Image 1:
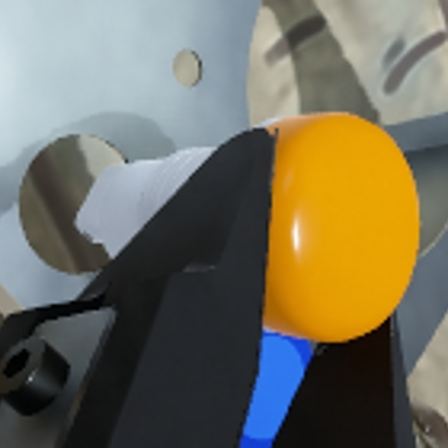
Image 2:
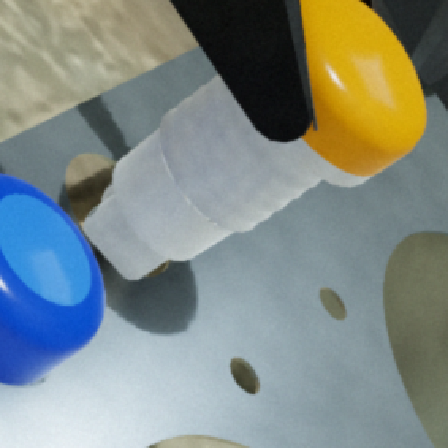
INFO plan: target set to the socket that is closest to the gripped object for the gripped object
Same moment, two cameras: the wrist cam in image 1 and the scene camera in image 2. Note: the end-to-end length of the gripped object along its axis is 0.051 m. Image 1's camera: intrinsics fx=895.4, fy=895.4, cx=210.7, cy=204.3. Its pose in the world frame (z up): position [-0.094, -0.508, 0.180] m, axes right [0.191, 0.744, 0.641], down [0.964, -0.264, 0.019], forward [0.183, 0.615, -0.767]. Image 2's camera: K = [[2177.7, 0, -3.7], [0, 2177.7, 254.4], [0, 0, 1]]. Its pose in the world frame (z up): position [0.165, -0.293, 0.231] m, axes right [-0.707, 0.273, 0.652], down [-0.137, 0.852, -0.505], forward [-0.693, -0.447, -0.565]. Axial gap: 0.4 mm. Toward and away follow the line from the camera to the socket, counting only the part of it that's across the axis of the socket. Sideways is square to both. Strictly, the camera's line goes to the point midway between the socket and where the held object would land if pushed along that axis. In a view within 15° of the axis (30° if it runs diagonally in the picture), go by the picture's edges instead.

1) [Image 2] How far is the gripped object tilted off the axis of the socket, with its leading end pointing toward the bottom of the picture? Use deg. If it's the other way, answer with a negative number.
-1
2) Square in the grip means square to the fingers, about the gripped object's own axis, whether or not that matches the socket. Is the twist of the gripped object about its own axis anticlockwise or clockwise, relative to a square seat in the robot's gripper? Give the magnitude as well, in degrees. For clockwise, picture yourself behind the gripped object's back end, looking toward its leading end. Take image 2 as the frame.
Anticlockwise, 10°
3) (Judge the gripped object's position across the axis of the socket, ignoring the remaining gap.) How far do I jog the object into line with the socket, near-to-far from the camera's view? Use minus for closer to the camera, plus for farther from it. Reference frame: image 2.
+6 mm
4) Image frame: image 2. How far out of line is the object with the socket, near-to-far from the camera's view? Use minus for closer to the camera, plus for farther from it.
-6 mm
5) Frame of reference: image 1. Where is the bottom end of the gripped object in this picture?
[115, 217]
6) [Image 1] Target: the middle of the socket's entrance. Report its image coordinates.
[82, 204]
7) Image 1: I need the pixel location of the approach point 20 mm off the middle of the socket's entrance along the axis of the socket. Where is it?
[160, 207]
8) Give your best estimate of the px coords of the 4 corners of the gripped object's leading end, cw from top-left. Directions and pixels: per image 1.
[100, 163], [159, 210], [128, 271], [66, 225]
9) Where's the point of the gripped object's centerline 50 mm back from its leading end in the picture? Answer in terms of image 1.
[365, 228]
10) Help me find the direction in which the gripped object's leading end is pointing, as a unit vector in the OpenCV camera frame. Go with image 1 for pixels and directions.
[-0.66, -0.01, 0.75]
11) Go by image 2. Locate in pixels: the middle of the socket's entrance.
[119, 214]
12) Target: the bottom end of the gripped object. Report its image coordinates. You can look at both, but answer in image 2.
[115, 237]
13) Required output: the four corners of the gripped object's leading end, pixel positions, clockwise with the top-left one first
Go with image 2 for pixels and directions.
[104, 188], [154, 244], [126, 289], [74, 231]
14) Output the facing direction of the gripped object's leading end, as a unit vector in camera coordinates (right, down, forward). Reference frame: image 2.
[-0.66, 0.49, 0.57]
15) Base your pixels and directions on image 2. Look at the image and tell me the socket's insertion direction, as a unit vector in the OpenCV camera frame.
[-0.65, 0.51, 0.57]
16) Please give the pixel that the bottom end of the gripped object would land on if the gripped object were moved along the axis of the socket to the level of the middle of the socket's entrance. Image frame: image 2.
[113, 239]
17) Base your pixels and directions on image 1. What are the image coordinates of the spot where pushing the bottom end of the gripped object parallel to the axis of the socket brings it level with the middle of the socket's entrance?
[113, 217]
